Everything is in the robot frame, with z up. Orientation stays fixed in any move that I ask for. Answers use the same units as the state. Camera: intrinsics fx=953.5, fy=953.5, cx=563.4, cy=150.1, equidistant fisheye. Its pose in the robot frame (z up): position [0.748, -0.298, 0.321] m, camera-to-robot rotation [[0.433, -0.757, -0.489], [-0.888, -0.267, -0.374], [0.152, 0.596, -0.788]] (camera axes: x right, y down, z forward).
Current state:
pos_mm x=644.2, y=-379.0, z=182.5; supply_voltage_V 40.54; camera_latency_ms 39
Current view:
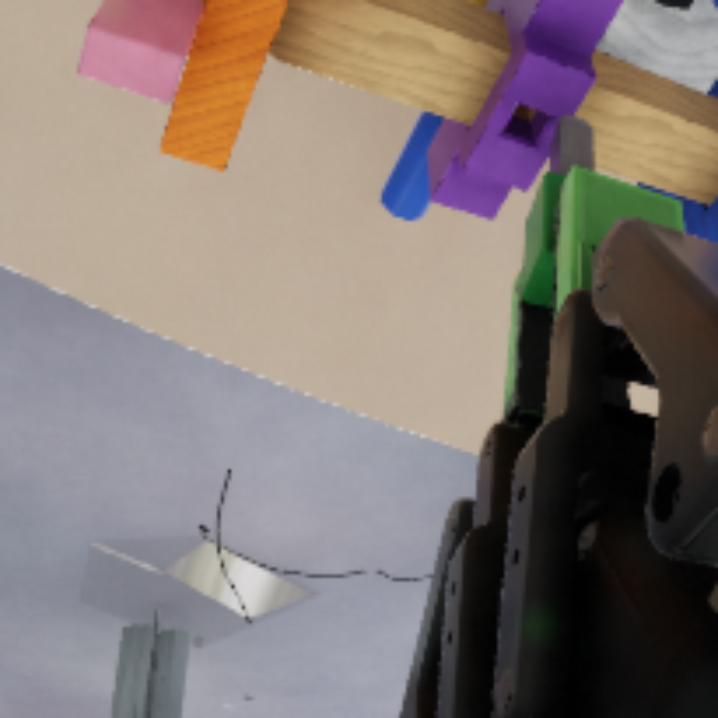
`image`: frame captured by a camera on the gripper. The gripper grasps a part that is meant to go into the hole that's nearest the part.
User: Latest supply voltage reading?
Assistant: 40.54 V
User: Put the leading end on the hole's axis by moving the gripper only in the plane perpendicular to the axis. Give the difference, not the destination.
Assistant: x=-5.9, y=8.0, z=0.0
